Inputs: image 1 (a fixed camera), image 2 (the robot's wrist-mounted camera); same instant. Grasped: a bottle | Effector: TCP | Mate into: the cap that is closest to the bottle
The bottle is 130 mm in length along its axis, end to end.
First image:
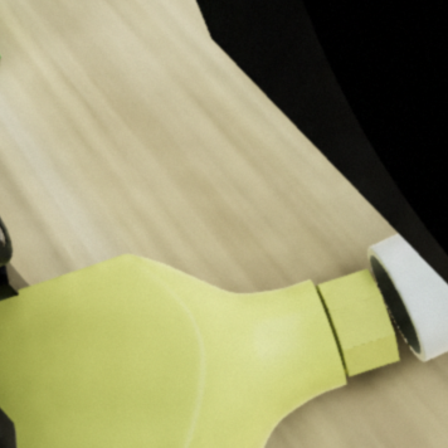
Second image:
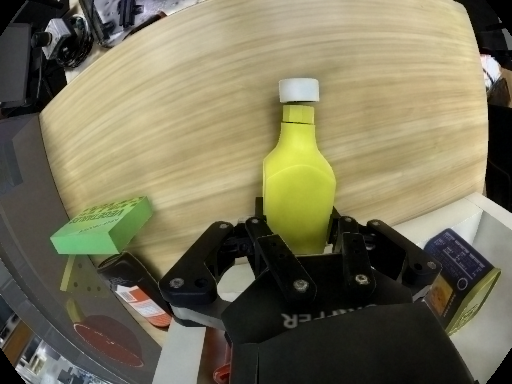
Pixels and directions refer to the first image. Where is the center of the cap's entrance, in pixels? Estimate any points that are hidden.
(395, 304)
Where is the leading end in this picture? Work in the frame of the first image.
(381, 313)
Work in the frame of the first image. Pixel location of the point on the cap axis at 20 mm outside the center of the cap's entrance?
(310, 343)
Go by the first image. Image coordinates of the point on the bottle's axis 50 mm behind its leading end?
(163, 387)
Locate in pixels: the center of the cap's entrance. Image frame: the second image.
(299, 101)
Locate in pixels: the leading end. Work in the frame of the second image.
(299, 106)
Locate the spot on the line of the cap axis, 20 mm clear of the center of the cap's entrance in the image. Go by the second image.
(301, 130)
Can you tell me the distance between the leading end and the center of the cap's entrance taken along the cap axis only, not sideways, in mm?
3.4 mm
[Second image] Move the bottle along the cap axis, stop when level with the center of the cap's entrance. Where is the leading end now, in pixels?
(298, 101)
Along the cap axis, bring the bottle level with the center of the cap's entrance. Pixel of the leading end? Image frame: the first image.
(395, 307)
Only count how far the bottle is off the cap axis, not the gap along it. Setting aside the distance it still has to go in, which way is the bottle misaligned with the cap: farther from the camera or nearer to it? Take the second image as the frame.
Farther
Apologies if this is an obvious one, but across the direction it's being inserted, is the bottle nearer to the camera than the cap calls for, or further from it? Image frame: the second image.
further
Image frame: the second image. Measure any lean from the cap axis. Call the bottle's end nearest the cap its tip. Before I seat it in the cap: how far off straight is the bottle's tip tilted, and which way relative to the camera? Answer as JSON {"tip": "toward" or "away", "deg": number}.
{"tip": "away", "deg": 4}
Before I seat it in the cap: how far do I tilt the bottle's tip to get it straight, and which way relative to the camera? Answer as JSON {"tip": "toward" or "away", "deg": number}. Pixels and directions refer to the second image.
{"tip": "toward", "deg": 4}
